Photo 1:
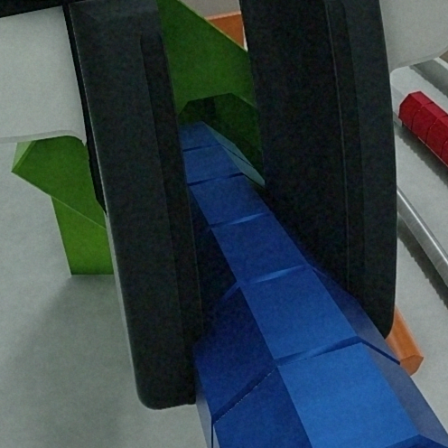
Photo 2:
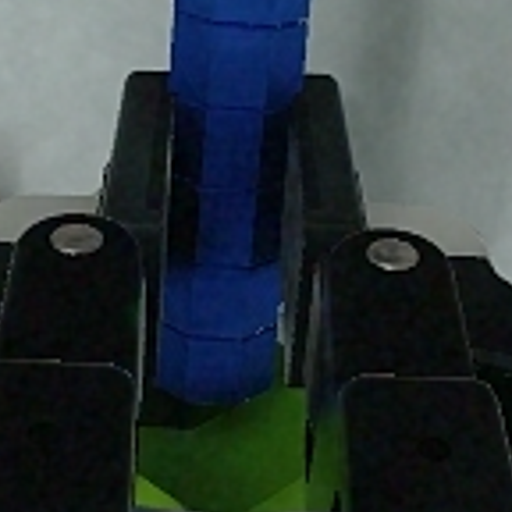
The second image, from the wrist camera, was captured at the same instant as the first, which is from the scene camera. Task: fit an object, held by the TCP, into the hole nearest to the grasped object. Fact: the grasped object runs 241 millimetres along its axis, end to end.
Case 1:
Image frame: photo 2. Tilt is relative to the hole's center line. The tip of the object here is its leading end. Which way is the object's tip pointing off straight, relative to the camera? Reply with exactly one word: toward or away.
toward
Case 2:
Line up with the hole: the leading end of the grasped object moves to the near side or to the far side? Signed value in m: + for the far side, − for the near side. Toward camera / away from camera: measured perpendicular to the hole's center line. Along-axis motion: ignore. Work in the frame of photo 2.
-0.001
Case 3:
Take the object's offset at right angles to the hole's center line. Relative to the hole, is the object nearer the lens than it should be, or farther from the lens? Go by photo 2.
Farther
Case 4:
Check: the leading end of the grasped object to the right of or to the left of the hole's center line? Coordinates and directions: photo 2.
Right
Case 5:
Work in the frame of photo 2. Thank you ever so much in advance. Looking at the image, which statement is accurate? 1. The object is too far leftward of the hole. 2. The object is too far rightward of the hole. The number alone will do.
2
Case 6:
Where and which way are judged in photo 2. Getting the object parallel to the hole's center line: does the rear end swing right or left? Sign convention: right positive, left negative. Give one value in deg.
-1
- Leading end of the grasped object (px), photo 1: (186, 172)
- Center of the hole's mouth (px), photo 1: (219, 154)
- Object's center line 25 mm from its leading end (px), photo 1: (231, 259)
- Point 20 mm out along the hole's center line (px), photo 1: (264, 202)
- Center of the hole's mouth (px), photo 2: (164, 386)
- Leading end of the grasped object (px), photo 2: (209, 374)
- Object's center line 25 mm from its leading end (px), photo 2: (224, 204)
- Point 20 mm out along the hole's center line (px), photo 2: (169, 256)
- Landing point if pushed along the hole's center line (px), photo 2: (209, 382)
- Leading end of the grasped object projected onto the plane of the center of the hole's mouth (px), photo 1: (184, 170)
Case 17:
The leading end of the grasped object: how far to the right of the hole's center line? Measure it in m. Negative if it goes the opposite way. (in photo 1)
-0.006
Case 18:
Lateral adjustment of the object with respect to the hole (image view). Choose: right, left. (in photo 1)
Right
